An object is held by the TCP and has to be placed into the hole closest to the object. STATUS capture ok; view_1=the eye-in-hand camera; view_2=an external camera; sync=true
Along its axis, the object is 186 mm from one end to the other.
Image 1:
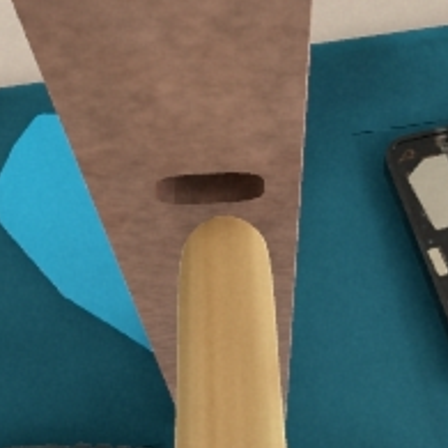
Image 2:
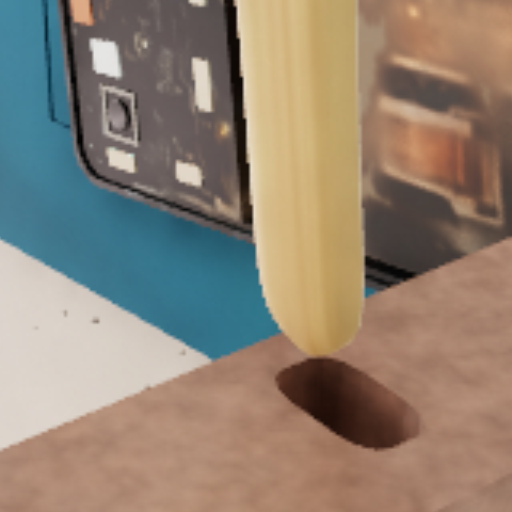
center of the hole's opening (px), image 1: (209, 189)
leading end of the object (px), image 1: (223, 221)
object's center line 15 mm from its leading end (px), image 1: (227, 346)
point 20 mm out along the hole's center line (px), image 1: (212, 355)
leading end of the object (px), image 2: (313, 344)
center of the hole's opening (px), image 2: (349, 401)
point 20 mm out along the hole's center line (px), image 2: (369, 187)
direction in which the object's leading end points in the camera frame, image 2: [0.08, 0.83, 0.55]
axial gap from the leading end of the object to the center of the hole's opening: 5.8 mm
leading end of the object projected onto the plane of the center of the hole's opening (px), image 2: (308, 403)
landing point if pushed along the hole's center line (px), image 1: (222, 176)
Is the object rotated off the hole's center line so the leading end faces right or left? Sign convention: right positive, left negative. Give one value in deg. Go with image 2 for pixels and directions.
6
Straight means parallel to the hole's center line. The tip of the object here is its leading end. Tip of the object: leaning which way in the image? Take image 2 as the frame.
Right
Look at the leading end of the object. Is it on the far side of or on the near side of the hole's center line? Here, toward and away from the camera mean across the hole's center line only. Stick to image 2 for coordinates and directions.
near side
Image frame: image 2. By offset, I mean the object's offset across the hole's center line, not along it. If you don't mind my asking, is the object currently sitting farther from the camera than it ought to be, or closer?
closer
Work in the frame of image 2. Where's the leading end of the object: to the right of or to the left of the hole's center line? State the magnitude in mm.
3.3 mm left
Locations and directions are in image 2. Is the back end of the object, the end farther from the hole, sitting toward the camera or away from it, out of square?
Toward the camera
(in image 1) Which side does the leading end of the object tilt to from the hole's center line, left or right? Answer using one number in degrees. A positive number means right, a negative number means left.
0
